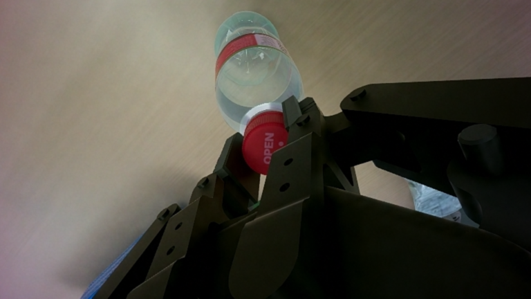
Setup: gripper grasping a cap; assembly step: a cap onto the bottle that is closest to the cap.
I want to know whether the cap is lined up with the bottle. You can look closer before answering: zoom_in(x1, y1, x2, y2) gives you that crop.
zoom_in(230, 70, 330, 170)
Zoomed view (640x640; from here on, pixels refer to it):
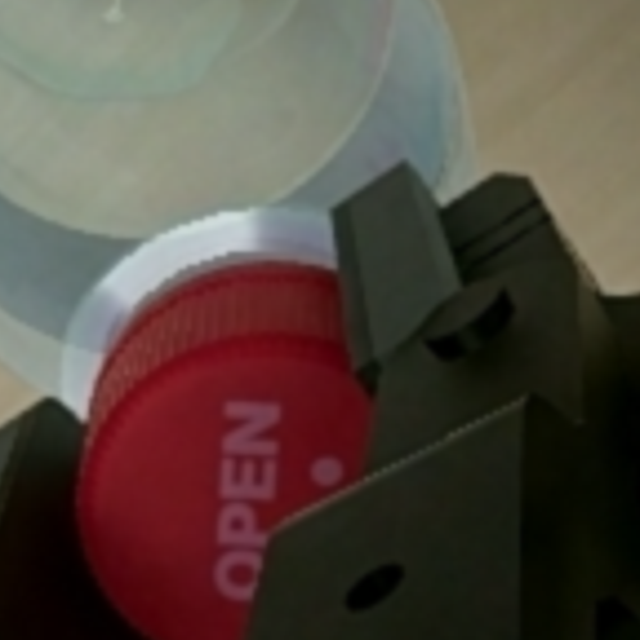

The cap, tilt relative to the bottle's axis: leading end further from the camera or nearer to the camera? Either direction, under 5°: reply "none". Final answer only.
Further

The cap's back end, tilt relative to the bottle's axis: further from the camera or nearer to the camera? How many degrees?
Nearer, 14°

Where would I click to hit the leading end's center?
(271, 433)

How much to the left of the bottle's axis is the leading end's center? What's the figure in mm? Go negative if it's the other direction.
-0.4

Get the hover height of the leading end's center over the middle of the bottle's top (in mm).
10.1 mm

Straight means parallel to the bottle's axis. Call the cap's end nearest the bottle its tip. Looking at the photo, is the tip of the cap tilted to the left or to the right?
To the right.

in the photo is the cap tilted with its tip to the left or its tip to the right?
right

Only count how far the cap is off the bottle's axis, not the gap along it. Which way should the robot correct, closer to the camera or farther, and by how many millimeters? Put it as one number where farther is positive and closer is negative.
+1.6 mm

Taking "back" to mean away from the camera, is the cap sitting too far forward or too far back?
too far forward

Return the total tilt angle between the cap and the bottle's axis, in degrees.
15°
